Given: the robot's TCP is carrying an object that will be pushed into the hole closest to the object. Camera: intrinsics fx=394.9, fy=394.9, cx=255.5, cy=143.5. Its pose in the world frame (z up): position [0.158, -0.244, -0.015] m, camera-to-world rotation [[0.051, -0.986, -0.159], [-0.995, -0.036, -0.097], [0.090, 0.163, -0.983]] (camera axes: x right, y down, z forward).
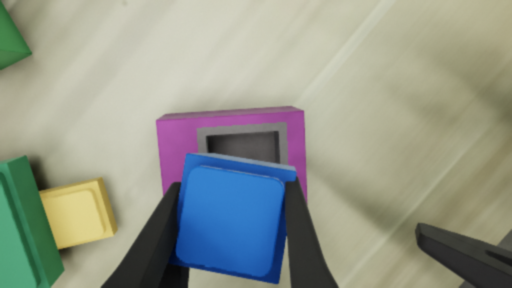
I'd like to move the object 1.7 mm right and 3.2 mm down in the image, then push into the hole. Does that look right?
No. That move goes the wrong way. Tilt the object's tail end 10 deg right and 11 deg down in the image, pivoting on its leading end. Turn it 12 deg counterclockwise, as seen from its tail end. Shift the object 1.7 mm right and 3.2 mm up in the image. Then slide it straight in.
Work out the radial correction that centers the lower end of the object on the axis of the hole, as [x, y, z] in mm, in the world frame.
[3.3, -1.5, 0.0]
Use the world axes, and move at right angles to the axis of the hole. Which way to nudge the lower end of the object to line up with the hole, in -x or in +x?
+x
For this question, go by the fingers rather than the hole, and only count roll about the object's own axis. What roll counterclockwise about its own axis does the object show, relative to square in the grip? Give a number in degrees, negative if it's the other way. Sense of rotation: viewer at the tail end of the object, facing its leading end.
-11
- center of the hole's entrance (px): [244, 168]
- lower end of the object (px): [246, 201]
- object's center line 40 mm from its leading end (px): [230, 219]
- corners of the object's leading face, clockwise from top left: [212, 152], [295, 166], [281, 250], [198, 235]
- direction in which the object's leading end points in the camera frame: [0.09, 0.02, 1.00]
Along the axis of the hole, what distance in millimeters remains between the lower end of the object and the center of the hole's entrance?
Can't tell exactly from nearly end-on: probably 24 to 44 mm. A look from the side would settle it.
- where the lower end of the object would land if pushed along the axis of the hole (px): [241, 175]
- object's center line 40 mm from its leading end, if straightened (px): [256, 245]
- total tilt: 15 deg
